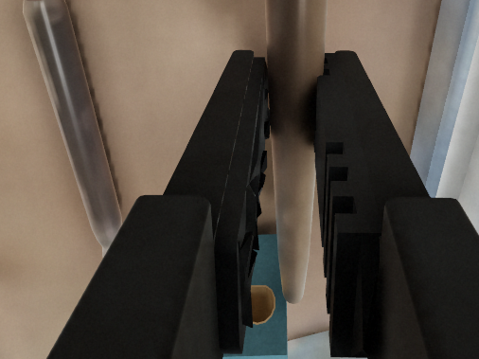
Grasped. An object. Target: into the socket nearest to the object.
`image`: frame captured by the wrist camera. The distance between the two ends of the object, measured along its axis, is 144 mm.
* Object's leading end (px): (293, 293)
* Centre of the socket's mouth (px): (257, 303)
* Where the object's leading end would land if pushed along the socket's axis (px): (293, 301)

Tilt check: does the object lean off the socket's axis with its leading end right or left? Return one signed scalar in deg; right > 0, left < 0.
1

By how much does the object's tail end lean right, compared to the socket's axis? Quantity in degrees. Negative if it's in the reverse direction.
-1

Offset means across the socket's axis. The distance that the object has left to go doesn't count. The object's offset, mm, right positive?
9.7 mm

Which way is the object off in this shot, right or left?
It's off to the right.

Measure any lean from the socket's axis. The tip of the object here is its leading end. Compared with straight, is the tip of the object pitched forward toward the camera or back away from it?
The tip is pitched back away from the camera.

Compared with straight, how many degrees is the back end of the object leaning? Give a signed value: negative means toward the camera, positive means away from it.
-5°
